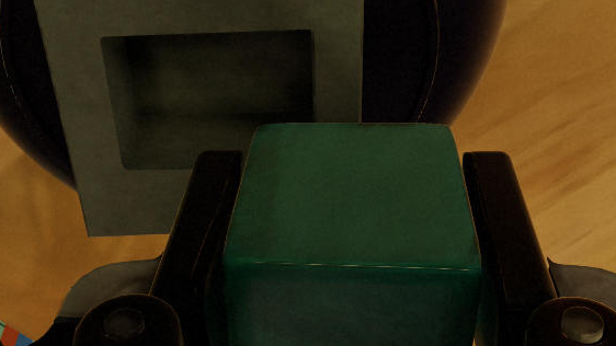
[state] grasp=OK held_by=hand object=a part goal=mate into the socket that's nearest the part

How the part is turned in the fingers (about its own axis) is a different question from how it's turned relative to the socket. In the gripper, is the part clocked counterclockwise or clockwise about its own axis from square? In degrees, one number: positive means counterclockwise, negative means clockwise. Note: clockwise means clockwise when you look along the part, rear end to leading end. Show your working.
Across its leading end, its midline runs from (258, 179) to (451, 183)
Square in the fingers, that would run from (258, 180) to (451, 181)
So it's rolled about 1° clockwise
So: -1

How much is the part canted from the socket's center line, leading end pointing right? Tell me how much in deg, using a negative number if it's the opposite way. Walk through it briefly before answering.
Leading end at (354, 181)
30 mm back along its center line: (350, 311)
If it were straight, that would be at (373, 312)
The difference has a component of 22.9 px left
At about 7.13 px/mm, that's 22.9 / 7.13 = 3.2 mm
Its rear end leans asin(3.2 / 30) = 6° that way, so its leading end points right
So: 6

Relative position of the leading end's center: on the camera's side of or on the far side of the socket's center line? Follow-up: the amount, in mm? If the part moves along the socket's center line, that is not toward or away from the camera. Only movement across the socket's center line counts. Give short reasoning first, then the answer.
Leading end at (354, 181), socket at (214, 104)
Gap along the axis ≈ 23.3 mm
Pushed straight in, it lands at (344, 107)
Its miss has a component of 5.5 px away from the camera
Scale that way ≈ 4.36 px/mm
Offset = 5.5 / 4.36 = 1.3 mm
So: far side, 1.3 mm

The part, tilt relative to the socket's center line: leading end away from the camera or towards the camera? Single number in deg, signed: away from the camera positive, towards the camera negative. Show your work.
If it were straight, the part would be seen about 38° from end-on
It's seen about 37° from end-on
Its rear end leans 38 - 37 = 1° towards the camera, so its leading end points away from the camera
So: 1
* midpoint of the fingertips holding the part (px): (353, 194)
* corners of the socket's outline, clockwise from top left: (98, 36), (315, 29), (317, 164), (123, 172)
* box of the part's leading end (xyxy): [254, 117, 457, 238]
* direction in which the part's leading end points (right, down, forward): [0.05, -0.56, 0.83]
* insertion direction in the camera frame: [-0.05, -0.56, 0.83]
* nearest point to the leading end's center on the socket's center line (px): (206, 178)
